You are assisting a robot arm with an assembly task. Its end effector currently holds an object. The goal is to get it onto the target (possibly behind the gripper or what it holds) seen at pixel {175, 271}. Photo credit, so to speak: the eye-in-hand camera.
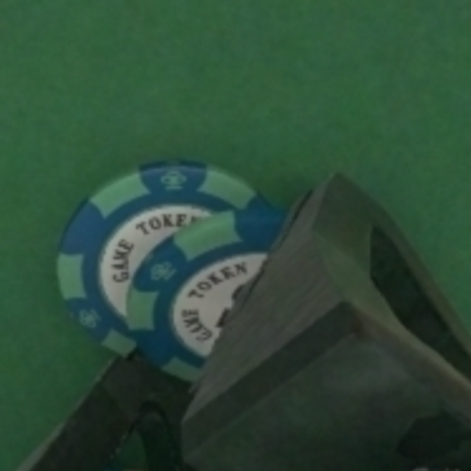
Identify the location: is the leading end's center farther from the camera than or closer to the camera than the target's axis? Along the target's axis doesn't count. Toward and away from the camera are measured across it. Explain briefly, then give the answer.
Leading end at [249, 296], target at [175, 271]
Gap along the axis ≈ 12.8 mm
Pushed straight on, it lands at [240, 255]
Its miss has a component of 5.3 px closer to the camera
Scale that way ≈ 4.97 px/mm
Offset = 5.3 / 4.97 = 1.1 mm
So: Closer

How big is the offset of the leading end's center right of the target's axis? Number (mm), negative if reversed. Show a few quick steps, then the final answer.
Leading end at [249, 296], target at [175, 271]
Gap along the axis ≈ 12.8 mm
Pushed straight on, it lands at [240, 255]
Its miss has a component of 67.2 px right
Scale that way ≈ 5.85 px/mm
Offset = 67.2 / 5.85 = 11.5 mm
So: 11.5

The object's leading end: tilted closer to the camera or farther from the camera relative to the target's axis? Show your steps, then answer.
If it were straight, the object would be seen about 34° from end-on
It's seen about 48° from end-on
Its tail end leans 48 - 34 = 14° farther from the camera, so its leading end points closer to the camera
So: Closer

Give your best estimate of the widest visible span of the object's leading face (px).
247 px

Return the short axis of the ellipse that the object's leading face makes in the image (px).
166 px

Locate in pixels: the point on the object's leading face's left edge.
[127, 315]

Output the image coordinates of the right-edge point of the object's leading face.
[371, 277]

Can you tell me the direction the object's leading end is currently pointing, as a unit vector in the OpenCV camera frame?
[-0.15, -0.72, 0.68]

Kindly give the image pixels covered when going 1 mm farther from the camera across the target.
5.0

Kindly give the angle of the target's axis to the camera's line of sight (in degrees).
32°

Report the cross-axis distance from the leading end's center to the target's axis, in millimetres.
11.5 mm
